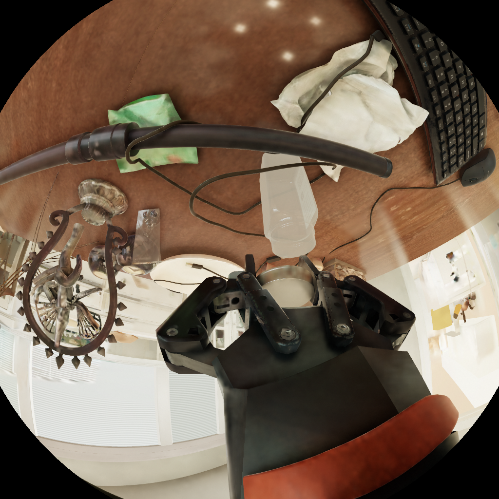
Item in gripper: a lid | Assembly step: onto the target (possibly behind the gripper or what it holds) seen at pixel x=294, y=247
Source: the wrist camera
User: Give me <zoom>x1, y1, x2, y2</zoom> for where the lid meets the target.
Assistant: <zoom>210, 180, 350, 320</zoom>
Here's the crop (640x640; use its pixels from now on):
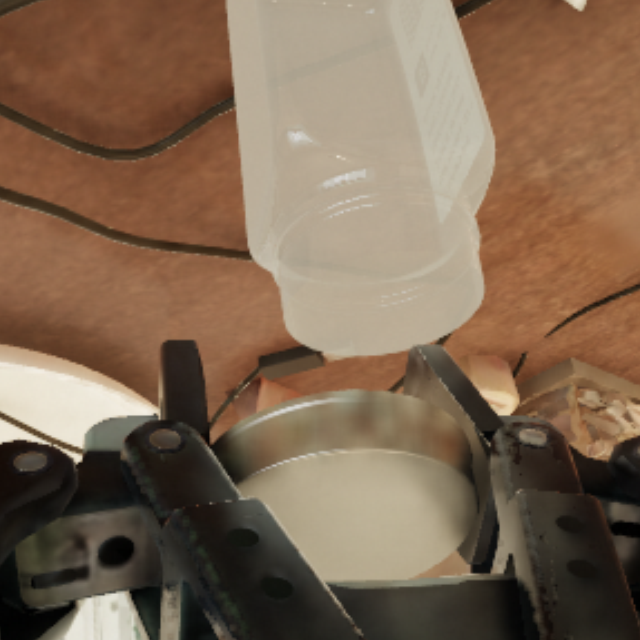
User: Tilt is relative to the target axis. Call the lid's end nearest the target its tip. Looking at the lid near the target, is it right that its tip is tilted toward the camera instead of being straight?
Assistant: No
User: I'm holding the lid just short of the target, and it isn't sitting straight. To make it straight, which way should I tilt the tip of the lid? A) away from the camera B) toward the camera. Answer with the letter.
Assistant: B
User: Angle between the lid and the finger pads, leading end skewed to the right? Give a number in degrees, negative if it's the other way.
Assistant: 1
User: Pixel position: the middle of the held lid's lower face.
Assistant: (333, 478)
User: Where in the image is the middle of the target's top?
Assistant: (385, 309)
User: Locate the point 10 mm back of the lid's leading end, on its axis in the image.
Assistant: (340, 531)
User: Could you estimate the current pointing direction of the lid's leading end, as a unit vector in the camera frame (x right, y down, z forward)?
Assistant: [-0.01, -0.70, 0.71]
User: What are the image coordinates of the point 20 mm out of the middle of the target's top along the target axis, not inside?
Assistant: (403, 412)
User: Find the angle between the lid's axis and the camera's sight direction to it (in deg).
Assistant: 56 deg
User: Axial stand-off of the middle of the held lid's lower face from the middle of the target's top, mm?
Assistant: 30.6 mm
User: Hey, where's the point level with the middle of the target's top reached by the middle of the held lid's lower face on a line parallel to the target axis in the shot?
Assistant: (311, 314)
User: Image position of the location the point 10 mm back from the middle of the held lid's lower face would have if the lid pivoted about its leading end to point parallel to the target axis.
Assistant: (340, 537)
